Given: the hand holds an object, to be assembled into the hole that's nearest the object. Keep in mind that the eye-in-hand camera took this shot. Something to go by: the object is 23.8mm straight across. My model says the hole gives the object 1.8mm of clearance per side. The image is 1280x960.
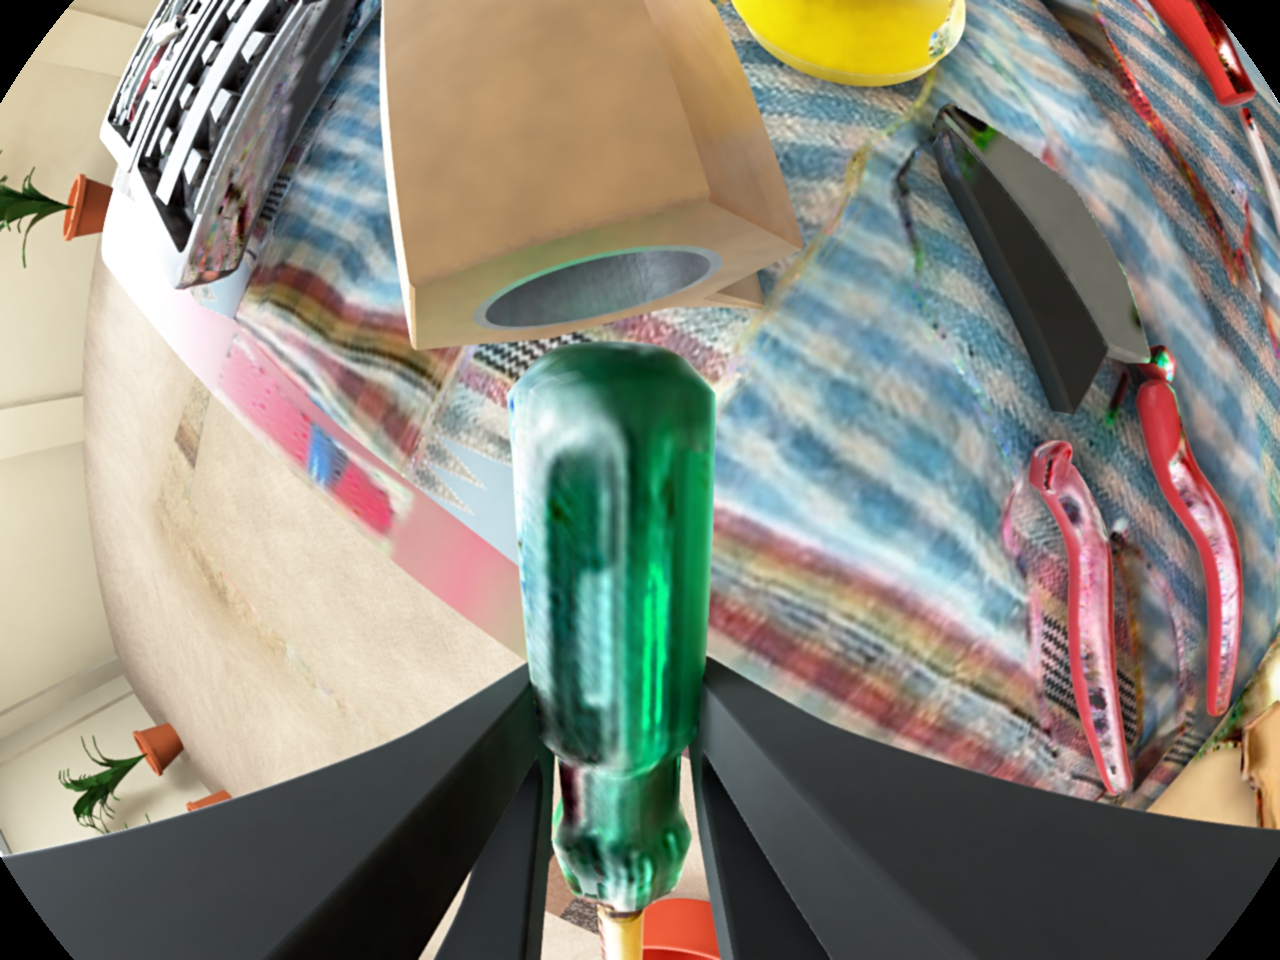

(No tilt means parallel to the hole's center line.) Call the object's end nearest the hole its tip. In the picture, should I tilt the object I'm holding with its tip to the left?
Yes
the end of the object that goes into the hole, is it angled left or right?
right
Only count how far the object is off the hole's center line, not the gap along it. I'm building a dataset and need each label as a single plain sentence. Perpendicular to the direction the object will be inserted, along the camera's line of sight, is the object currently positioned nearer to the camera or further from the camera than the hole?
It is positioned nearer to the camera.
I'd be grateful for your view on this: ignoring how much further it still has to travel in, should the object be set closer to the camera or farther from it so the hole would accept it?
farther
